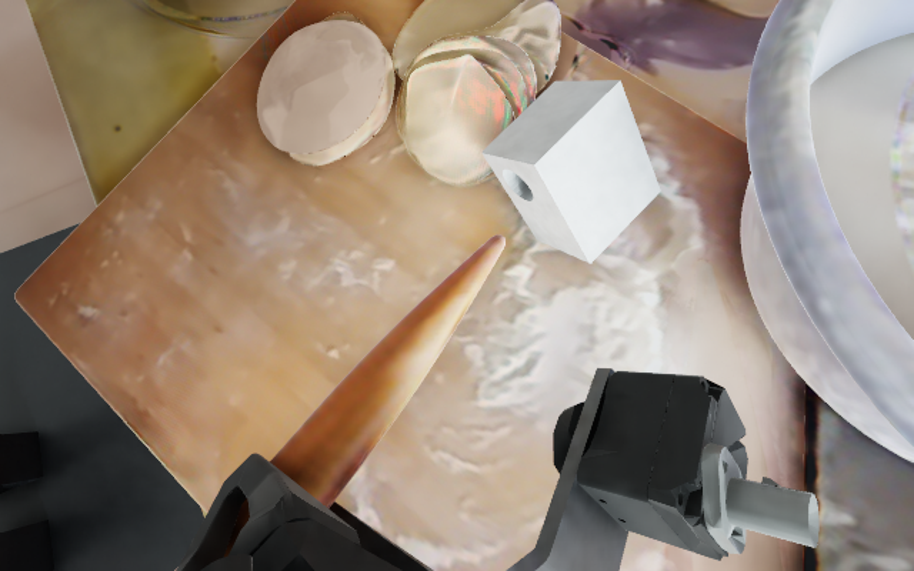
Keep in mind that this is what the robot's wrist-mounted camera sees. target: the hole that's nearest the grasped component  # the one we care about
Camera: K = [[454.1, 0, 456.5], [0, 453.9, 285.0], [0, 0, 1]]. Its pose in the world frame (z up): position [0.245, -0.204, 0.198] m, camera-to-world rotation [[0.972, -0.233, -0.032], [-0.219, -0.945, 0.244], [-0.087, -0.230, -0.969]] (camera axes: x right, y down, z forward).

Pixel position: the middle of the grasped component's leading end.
(501, 237)
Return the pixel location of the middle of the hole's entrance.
(517, 185)
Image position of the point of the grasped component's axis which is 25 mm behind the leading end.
(465, 281)
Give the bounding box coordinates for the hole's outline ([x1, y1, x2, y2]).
[502, 169, 533, 201]
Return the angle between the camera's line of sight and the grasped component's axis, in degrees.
65.7
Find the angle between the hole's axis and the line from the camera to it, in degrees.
70.0
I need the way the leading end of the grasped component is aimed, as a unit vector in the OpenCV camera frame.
[0.61, -0.74, 0.28]
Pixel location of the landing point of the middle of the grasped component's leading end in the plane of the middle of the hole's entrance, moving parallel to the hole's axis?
(534, 205)
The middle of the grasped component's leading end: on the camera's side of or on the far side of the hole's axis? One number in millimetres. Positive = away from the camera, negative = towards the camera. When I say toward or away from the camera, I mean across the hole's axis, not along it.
2.6
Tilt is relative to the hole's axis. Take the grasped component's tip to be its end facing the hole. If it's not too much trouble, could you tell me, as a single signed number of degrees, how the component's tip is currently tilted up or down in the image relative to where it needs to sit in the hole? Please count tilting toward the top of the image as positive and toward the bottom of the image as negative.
+4.9°
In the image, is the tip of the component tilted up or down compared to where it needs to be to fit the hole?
up
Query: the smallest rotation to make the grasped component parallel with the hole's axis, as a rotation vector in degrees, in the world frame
[5, -7, -7]
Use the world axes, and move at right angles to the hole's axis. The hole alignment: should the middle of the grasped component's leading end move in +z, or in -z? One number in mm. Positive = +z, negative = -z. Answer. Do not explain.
5.3
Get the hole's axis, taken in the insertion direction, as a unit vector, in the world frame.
[0.84, 0.54, 0.00]
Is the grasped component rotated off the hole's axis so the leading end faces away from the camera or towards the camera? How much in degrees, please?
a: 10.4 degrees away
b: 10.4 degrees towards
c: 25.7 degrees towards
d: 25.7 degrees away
a
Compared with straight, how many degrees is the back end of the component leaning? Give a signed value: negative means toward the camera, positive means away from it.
-10.4°
